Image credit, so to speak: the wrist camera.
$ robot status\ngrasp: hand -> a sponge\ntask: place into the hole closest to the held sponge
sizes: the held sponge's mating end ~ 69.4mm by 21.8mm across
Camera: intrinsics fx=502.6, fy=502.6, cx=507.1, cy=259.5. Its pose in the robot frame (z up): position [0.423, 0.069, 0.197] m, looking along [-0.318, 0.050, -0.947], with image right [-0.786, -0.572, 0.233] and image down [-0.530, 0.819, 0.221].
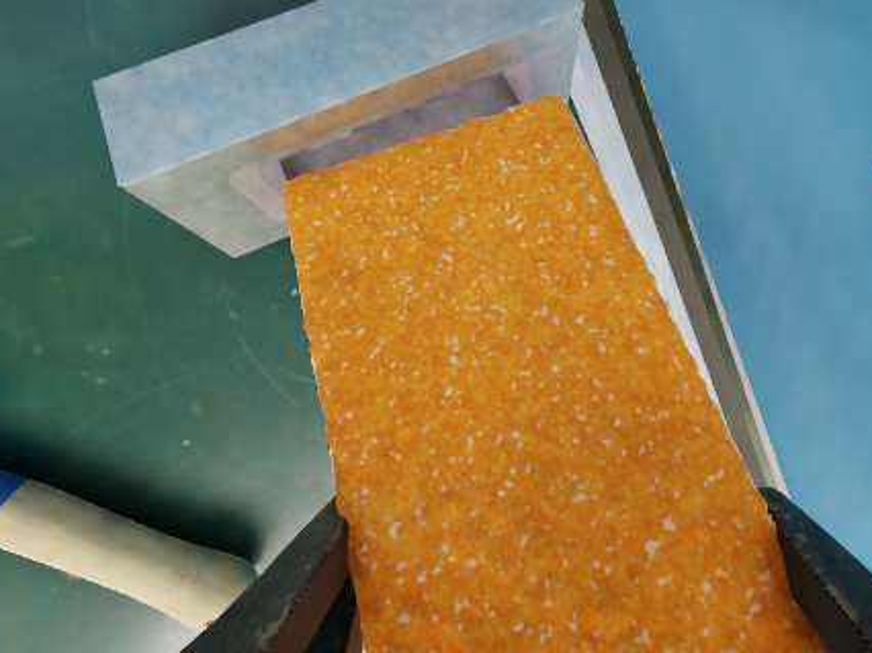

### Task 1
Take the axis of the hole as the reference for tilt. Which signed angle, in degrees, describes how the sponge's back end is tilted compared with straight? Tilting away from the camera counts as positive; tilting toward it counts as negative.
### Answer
-5°
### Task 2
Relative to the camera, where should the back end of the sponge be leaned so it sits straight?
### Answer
Away from the camera
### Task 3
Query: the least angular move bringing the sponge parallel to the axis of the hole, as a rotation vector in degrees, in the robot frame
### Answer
[1, -6, 6]
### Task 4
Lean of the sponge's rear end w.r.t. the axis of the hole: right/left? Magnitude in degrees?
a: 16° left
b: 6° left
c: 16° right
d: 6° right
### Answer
b
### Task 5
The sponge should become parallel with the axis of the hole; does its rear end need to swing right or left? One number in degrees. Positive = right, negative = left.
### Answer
6
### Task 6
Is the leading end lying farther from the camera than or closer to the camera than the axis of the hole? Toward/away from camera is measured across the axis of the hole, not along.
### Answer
Closer
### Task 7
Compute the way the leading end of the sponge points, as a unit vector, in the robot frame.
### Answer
[0.59, -0.51, -0.63]
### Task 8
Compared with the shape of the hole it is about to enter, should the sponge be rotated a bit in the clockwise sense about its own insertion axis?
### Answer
Yes
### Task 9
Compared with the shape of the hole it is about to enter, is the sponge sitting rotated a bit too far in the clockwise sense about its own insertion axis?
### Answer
No
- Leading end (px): [431, 157]
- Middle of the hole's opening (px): [408, 138]
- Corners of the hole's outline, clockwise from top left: [252, 169], [533, 57], [530, 115], [295, 212]
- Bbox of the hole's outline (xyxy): [252, 57, 533, 212]
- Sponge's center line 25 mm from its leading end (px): [460, 243]
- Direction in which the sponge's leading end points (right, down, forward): [-0.32, -0.87, 0.38]
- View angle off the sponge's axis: 54°
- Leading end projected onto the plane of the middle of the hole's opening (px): [417, 128]
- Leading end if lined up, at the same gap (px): [422, 167]
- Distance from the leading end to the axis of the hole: 3.9 mm
